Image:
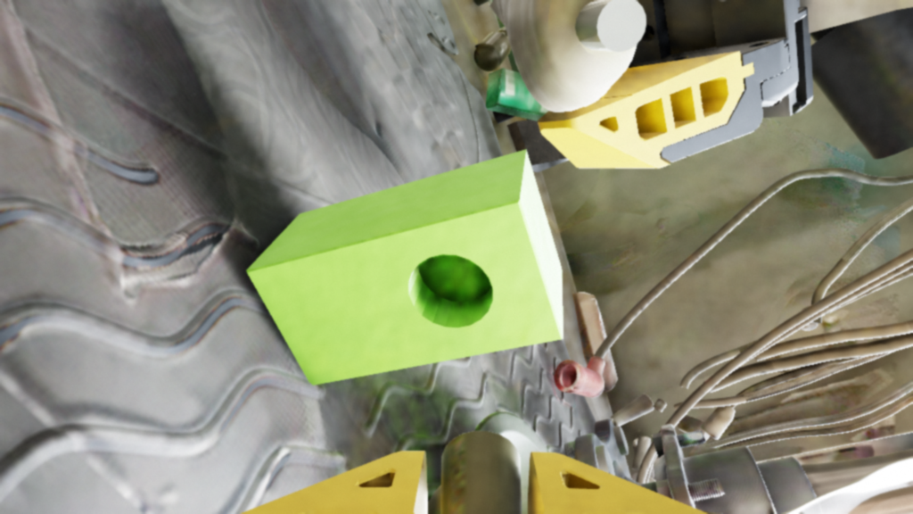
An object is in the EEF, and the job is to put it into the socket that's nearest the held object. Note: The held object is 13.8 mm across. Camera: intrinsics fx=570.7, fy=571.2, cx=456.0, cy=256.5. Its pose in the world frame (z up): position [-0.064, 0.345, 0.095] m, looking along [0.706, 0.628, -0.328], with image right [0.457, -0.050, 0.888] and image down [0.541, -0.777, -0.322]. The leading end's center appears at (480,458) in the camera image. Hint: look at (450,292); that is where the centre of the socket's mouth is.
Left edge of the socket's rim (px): (408,283)
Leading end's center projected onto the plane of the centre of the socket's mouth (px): (497,341)
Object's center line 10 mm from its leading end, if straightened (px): (473,507)

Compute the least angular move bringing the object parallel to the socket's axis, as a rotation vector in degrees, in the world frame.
[6, -3, -1]

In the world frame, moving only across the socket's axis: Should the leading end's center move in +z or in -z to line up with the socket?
-z

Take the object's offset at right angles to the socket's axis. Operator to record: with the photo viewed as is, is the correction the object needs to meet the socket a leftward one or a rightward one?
Leftward

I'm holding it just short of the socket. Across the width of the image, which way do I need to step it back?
To the left.

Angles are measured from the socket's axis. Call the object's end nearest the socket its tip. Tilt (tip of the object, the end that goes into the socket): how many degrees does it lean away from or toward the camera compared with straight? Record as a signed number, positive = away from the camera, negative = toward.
3°

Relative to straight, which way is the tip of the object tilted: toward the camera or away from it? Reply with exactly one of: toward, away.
away

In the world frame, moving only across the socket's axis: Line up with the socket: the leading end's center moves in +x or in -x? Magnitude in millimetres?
-x, 14.3 mm

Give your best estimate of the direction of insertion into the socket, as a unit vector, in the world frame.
[0.42, 0.91, 0.00]

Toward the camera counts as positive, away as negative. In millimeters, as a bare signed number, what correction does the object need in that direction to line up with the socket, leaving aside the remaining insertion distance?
10.3

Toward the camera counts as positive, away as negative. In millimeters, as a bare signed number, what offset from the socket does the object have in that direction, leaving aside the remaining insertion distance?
-10.3

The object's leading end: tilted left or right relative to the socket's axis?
Left
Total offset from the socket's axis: 16.4 mm
